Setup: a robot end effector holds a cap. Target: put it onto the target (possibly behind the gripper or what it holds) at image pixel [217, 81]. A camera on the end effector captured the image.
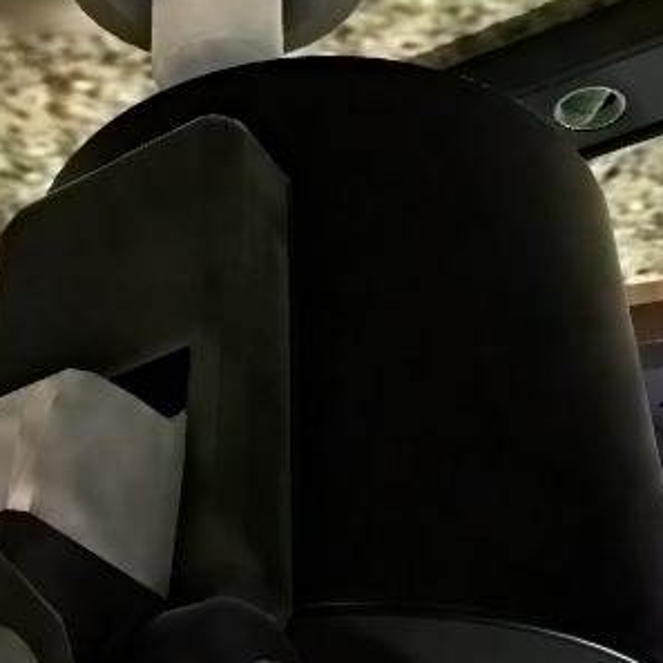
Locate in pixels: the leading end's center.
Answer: (322, 275)
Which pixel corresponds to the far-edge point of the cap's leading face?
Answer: (318, 440)
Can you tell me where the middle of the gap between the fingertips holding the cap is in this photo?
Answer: (344, 359)
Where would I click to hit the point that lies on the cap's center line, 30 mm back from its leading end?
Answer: (334, 571)
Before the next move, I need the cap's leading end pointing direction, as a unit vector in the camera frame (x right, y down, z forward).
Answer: [-0.03, -0.78, 0.63]
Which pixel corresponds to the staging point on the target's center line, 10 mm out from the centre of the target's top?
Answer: (216, 172)
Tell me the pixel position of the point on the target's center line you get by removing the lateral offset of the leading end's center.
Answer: (216, 237)
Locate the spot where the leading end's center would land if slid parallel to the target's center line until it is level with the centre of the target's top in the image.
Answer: (317, 124)
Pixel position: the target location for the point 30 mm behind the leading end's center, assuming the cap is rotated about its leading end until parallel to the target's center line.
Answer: (334, 600)
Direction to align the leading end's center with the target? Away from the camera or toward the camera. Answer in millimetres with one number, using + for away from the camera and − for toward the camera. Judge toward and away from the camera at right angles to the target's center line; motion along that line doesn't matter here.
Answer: -6.7
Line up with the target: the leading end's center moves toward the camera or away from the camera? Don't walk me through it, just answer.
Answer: Toward
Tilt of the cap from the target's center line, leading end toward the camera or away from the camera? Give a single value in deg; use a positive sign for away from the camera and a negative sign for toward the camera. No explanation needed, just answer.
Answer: 10
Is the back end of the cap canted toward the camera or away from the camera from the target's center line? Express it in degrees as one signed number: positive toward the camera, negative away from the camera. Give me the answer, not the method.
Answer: 10
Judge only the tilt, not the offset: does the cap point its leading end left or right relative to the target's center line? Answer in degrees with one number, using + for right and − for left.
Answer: 0
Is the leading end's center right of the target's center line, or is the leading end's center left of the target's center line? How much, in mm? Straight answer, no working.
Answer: Right, 9.2 mm
